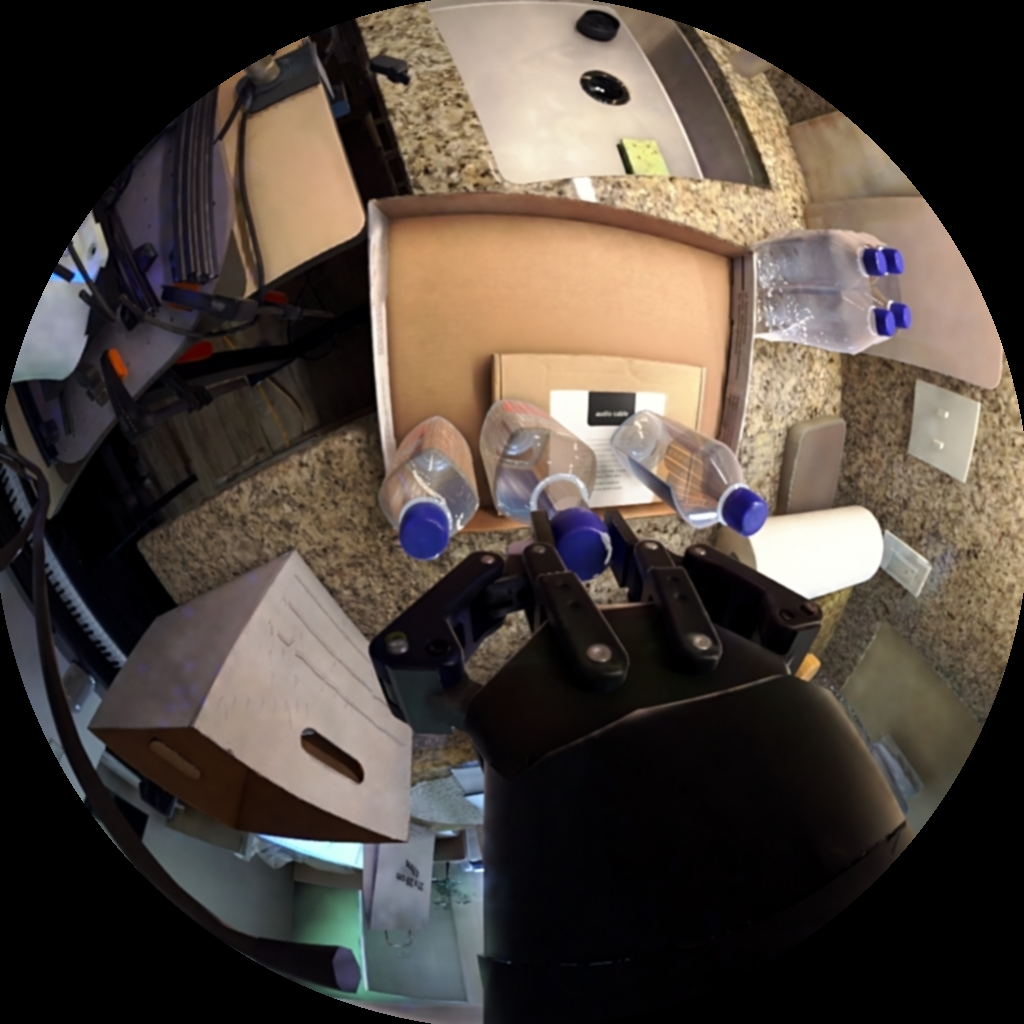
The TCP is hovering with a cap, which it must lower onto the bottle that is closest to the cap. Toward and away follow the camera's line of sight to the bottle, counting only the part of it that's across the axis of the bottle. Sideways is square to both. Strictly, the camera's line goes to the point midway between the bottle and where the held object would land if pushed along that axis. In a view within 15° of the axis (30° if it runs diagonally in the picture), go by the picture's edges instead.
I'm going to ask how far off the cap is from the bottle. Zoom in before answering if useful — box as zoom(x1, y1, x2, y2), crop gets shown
zoom(530, 460, 640, 570)
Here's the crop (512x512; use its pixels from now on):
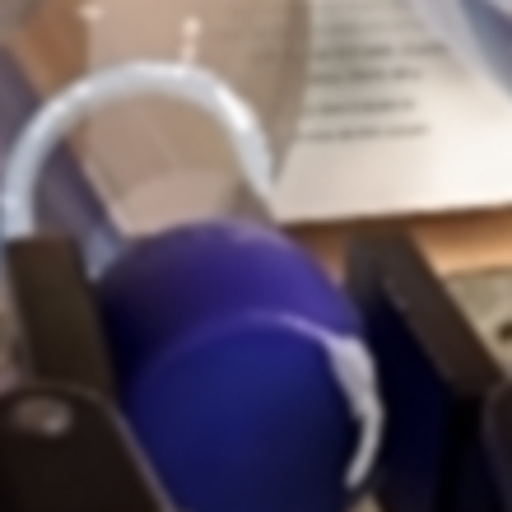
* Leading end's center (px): (203, 348)
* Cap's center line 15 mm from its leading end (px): (234, 416)
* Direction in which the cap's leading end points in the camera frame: [-0.04, -0.38, 0.93]
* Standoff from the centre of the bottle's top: 13 mm
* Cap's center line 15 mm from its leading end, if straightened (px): (251, 426)
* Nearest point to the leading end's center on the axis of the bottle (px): (220, 324)
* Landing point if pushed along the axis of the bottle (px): (168, 288)
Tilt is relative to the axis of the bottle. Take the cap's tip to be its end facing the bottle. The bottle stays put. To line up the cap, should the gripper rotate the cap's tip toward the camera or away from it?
Rotate the tip 8° toward the camera.
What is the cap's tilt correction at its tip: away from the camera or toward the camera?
The tip needs 8° toward the camera.
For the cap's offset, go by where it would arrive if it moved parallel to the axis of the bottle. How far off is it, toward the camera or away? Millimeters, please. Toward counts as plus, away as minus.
-1 mm
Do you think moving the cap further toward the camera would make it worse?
No
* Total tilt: 8 degrees
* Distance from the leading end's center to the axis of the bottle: 3 mm
